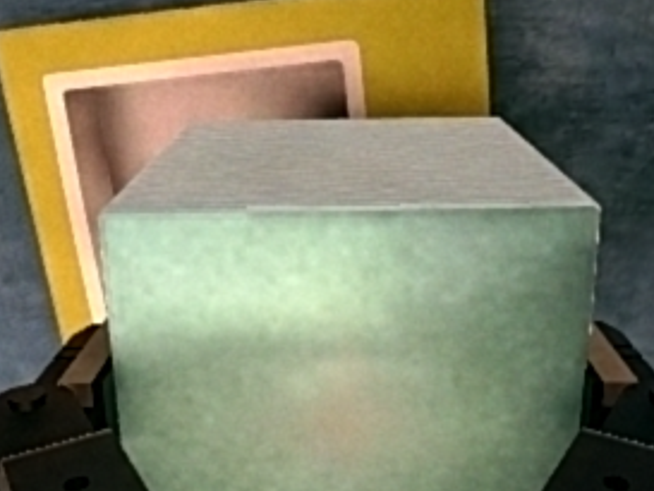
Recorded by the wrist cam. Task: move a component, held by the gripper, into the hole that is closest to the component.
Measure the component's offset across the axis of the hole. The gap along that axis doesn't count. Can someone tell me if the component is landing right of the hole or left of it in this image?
It's landing right of it.
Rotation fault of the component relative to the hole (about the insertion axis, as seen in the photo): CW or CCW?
CW
